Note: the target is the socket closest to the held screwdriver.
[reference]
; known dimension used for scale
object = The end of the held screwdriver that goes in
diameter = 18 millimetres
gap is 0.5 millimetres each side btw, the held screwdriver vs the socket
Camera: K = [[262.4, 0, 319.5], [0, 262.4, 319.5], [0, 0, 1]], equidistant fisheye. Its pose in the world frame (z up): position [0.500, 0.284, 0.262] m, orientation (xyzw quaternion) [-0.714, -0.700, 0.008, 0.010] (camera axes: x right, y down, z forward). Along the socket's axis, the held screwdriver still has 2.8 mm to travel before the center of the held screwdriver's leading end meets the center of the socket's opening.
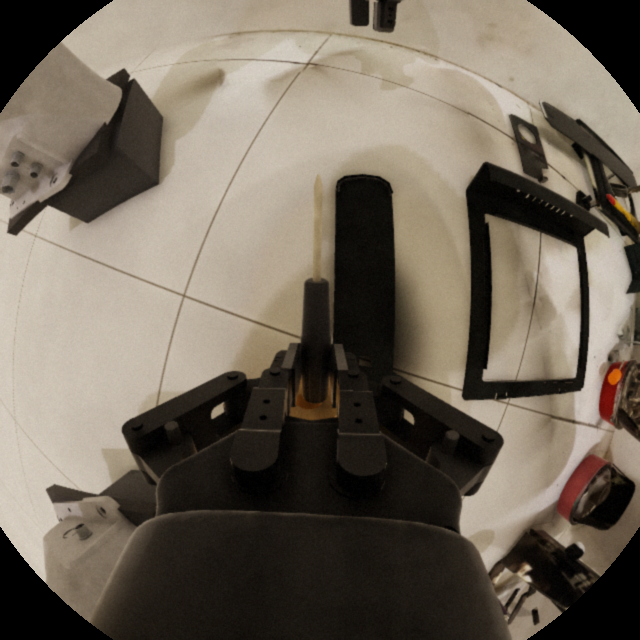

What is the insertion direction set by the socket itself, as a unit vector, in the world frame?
[0.93, -0.05, -0.36]
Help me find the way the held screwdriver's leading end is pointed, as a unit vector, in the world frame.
[0.88, -0.03, -0.48]
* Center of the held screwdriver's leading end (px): (315, 397)
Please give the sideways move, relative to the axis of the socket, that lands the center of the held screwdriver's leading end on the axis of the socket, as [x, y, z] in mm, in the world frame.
[-0.1, -4.6, 0.5]
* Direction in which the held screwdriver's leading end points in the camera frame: [-0.02, 0.89, 0.46]
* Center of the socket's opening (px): (308, 400)
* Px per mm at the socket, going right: 1.5
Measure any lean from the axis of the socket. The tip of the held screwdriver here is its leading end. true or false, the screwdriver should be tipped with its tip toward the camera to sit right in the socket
true
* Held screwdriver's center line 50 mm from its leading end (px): (316, 333)
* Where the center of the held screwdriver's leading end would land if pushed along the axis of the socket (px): (315, 400)
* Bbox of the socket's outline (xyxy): [294, 392, 322, 409]
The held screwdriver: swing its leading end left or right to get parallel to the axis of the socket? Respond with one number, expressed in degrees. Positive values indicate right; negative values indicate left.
-1.2
